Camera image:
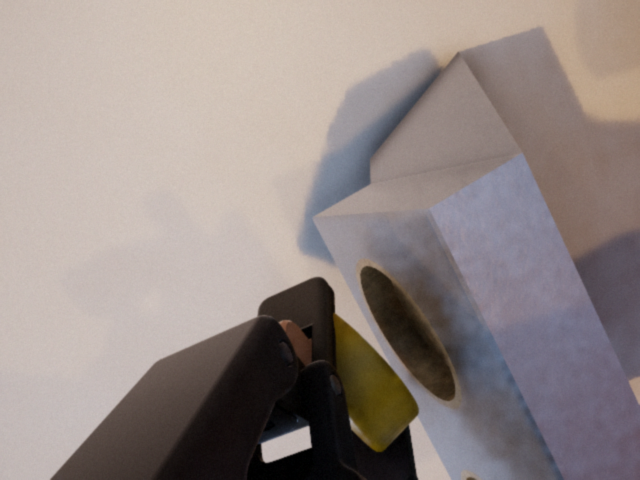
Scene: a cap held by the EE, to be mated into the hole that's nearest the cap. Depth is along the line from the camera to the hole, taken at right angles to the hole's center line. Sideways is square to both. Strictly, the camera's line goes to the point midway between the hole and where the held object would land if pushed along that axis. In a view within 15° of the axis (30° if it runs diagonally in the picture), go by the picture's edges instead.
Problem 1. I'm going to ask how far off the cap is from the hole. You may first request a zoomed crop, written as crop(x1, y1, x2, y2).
crop(280, 210, 510, 440)
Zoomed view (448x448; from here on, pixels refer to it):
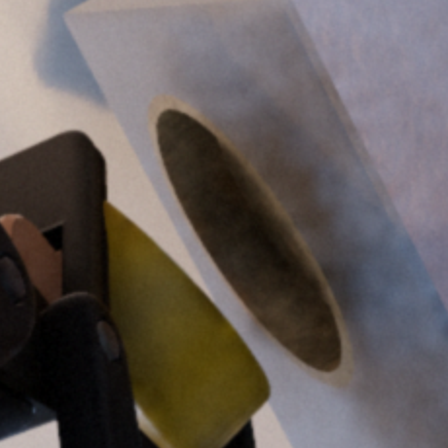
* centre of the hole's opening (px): (242, 239)
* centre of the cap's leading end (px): (169, 284)
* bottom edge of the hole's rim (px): (329, 372)
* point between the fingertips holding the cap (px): (107, 254)
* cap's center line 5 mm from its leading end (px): (144, 308)
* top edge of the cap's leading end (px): (72, 179)
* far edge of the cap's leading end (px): (152, 294)
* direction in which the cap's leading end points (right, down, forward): [0.73, -0.64, 0.23]
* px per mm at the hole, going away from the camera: 1.9
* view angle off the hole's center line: 74.5°
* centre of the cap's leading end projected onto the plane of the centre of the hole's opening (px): (230, 245)
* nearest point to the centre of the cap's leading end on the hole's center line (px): (179, 281)
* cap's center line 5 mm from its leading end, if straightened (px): (141, 303)
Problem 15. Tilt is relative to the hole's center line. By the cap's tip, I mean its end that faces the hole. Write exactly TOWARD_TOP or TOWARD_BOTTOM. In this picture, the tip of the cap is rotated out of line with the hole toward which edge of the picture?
TOWARD_TOP
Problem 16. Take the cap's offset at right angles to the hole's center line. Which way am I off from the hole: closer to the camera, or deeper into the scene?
Deeper into the scene.
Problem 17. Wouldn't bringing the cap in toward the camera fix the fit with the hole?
Yes
